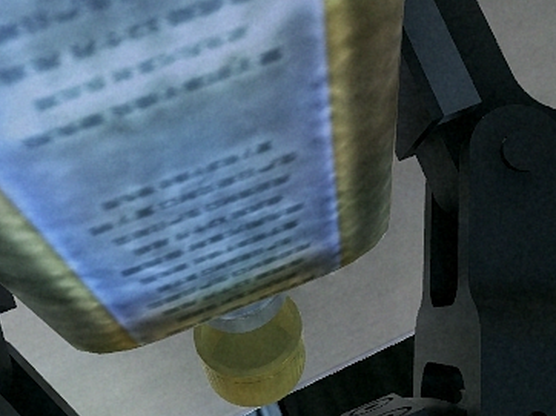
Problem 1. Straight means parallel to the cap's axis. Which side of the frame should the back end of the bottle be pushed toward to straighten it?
Right

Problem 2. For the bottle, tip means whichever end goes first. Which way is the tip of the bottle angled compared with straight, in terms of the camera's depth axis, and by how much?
Away from the camera, 12.3°

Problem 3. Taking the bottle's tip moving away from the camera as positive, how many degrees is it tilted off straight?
12.3°

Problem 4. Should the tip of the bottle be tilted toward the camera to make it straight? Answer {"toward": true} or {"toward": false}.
{"toward": true}

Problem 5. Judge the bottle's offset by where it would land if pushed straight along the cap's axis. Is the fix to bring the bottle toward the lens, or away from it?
Away from the lens, 2.8 mm.

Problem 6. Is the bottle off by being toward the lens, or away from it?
Toward the lens, 2.8 mm.
